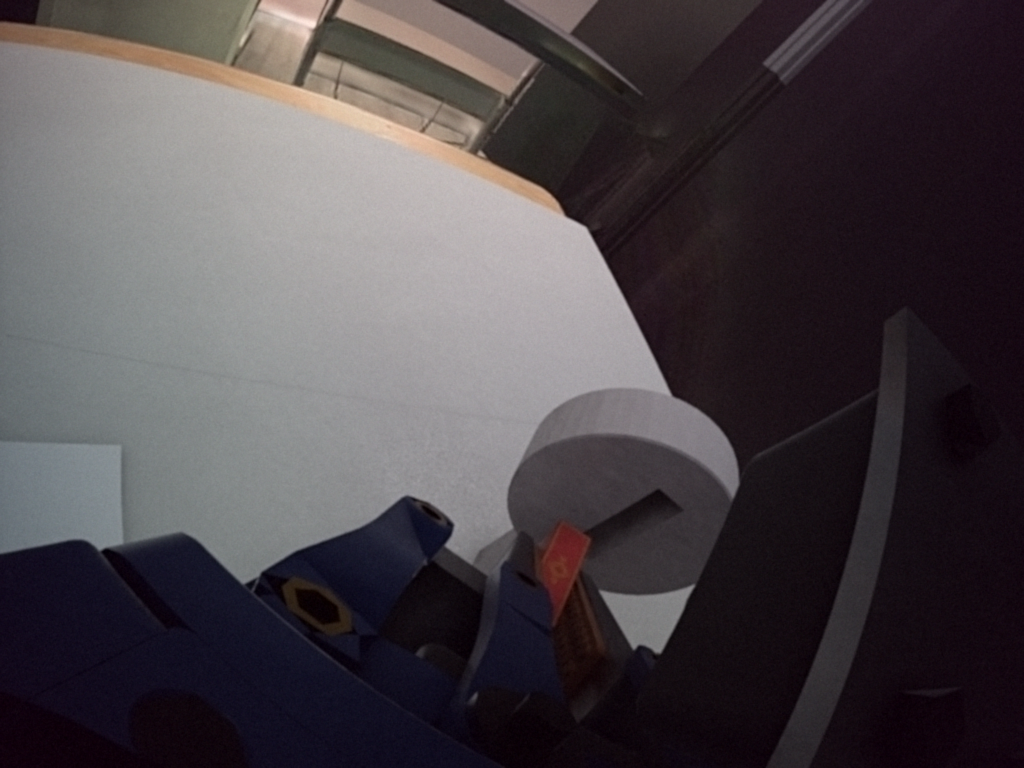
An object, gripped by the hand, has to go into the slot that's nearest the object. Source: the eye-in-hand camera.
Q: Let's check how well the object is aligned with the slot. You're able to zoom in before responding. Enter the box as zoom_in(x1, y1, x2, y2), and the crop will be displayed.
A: zoom_in(460, 340, 870, 750)
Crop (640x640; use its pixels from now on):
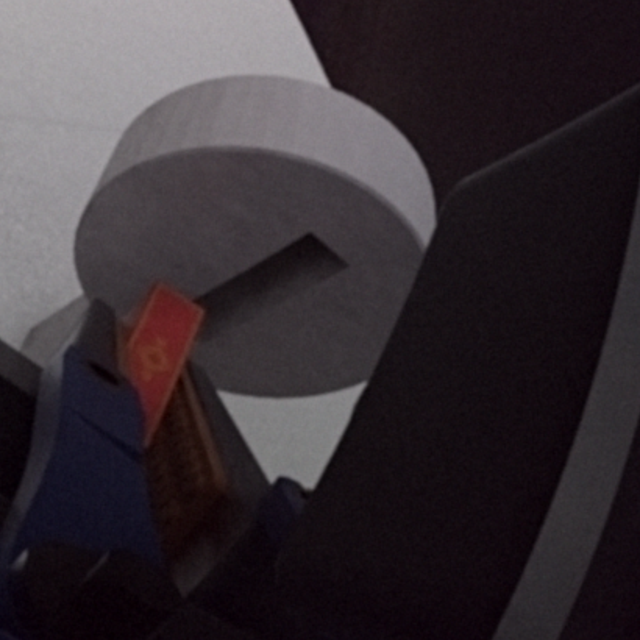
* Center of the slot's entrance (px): (248, 295)
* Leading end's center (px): (127, 351)
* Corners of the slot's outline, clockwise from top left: (159, 318), (310, 231), (350, 265), (196, 346)
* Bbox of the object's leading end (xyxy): [62, 279, 206, 408]
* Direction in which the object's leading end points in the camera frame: [0.38, -0.43, 0.82]
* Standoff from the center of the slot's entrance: 17 mm
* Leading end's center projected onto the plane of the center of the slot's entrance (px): (150, 289)

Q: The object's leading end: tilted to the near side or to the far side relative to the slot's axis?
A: Far side

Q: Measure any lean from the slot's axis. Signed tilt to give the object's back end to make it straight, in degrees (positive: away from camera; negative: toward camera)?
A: +5°

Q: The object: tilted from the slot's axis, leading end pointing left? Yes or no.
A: No

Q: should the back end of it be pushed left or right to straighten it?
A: right

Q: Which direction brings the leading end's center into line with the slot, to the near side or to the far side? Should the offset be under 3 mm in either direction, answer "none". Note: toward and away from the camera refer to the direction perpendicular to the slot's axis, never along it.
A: Near side

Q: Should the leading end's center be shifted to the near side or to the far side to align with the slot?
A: Near side

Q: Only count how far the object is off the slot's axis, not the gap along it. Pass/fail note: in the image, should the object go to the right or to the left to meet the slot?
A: To the right

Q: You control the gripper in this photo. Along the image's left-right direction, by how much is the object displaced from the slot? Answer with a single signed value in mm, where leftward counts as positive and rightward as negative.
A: +20 mm

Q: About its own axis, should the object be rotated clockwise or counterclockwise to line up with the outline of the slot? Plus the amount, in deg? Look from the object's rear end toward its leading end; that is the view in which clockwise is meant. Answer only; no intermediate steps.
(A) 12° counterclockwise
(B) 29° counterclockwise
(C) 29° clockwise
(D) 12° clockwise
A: D

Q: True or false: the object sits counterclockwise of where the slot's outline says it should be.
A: True.
